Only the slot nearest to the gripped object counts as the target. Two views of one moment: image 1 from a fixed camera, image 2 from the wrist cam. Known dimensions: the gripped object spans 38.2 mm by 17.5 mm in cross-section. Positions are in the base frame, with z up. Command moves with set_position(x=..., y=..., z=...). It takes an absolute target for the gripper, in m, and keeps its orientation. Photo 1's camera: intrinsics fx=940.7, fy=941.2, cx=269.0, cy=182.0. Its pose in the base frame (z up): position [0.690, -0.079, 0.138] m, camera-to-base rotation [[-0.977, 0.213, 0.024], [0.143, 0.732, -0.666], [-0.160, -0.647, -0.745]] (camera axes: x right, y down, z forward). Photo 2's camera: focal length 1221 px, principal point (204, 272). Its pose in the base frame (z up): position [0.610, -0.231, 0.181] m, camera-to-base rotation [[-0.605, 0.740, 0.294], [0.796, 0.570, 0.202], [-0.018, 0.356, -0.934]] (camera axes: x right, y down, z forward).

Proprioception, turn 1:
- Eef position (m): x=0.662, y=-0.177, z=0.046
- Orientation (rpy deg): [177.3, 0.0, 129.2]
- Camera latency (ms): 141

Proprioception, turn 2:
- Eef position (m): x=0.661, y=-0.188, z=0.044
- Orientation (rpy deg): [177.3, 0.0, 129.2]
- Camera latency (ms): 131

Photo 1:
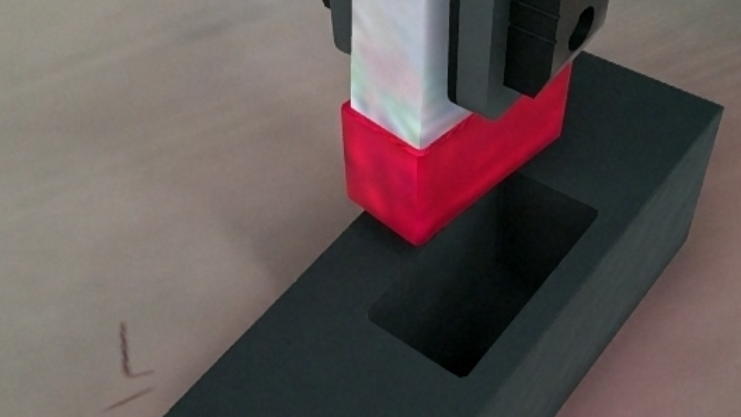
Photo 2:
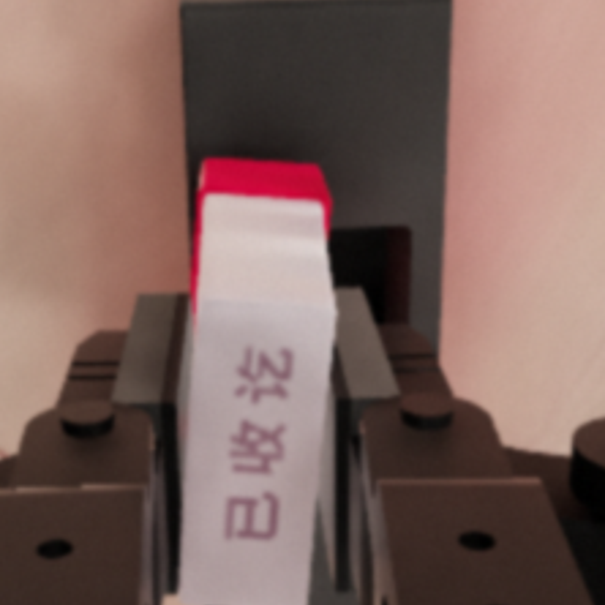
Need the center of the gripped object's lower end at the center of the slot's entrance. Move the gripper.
set_position(x=0.662, y=-0.169, z=0.041)
